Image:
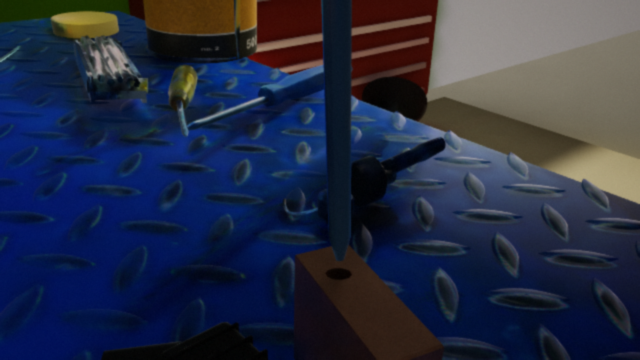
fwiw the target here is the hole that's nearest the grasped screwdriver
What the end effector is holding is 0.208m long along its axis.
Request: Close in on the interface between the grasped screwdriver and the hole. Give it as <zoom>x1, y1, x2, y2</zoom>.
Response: <zoom>270, 170, 400, 300</zoom>
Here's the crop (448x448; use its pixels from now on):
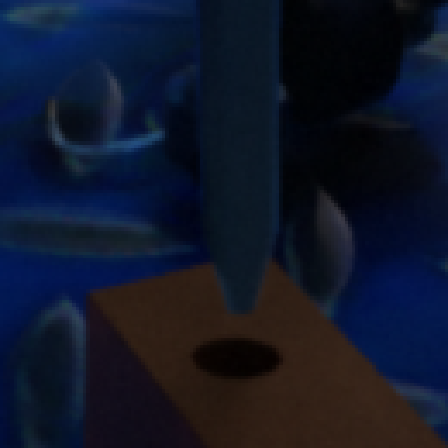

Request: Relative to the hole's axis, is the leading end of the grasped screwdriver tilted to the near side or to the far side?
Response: far side

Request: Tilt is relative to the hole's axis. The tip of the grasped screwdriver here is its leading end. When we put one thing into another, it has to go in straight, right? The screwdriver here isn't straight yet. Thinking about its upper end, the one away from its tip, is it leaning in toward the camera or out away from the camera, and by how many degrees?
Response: In toward the camera, 11 degrees.
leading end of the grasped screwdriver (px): (241, 307)
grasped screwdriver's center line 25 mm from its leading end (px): (232, 65)
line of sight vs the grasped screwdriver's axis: 45°
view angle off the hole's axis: 54°

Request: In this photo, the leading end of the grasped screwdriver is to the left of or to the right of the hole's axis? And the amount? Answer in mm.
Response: right, 0.2 mm

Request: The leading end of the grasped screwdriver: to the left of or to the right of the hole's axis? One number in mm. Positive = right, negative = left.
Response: 0.2

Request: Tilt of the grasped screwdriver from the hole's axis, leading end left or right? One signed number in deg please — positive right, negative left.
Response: 4

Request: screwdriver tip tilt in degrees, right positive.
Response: 4
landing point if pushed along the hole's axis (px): (239, 358)
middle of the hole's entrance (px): (236, 357)
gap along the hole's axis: 5.0 mm
